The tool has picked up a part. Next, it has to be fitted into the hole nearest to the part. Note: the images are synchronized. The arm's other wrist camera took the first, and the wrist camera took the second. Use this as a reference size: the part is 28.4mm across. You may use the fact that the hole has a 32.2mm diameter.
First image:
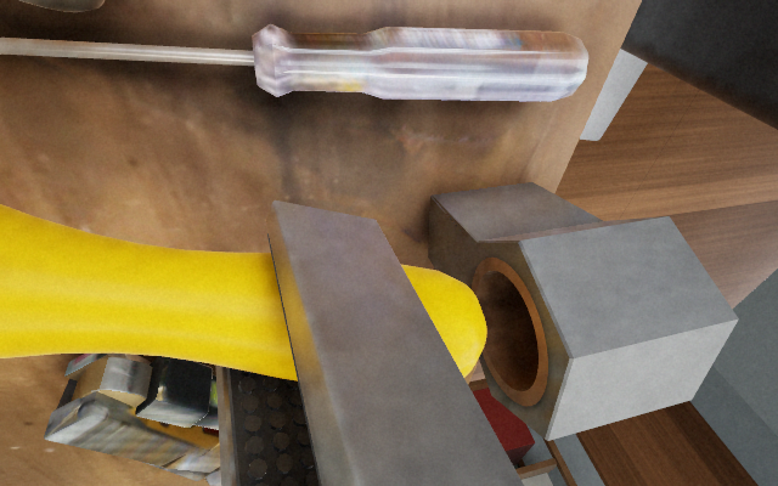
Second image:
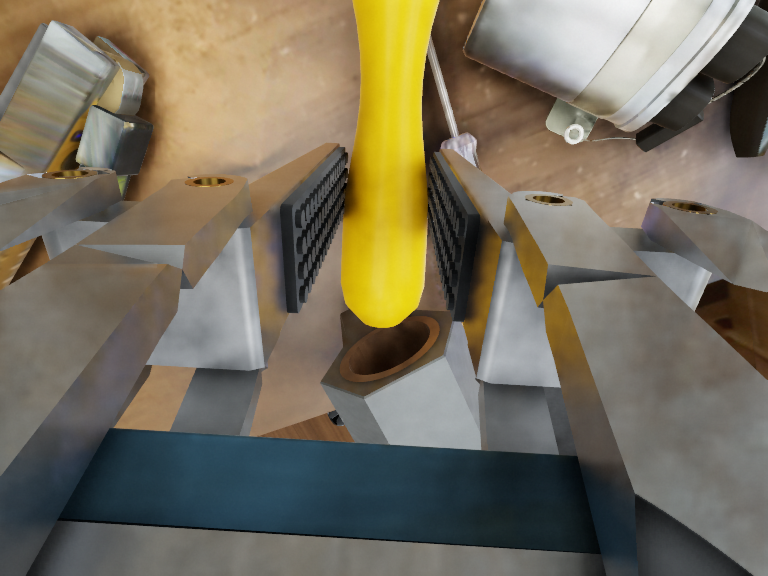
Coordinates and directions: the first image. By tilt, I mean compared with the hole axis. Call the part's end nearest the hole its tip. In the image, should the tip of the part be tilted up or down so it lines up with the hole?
up

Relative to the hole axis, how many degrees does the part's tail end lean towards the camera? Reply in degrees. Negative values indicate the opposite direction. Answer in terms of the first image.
24

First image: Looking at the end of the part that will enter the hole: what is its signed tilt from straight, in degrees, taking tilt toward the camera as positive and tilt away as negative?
-24°

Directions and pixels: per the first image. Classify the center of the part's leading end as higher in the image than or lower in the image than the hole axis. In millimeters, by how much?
higher, 1.4 mm

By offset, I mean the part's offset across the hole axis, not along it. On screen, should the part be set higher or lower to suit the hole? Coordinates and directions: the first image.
lower

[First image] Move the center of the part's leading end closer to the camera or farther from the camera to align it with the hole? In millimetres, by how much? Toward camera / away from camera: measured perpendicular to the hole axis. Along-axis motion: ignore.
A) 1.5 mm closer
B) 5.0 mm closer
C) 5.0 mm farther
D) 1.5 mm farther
D
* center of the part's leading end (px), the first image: (467, 331)
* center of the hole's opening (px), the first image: (502, 329)
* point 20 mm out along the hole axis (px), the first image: (433, 344)
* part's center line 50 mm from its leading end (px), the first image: (279, 314)
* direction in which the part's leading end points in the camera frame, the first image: [0.85, 0.18, 0.50]
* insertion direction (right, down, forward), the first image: [0.97, -0.15, 0.21]
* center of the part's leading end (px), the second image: (381, 319)
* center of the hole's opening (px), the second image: (388, 346)
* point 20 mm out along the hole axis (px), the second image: (364, 299)
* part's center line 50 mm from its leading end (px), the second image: (386, 173)
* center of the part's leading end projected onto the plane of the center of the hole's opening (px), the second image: (393, 343)
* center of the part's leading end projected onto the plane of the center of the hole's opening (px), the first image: (503, 323)
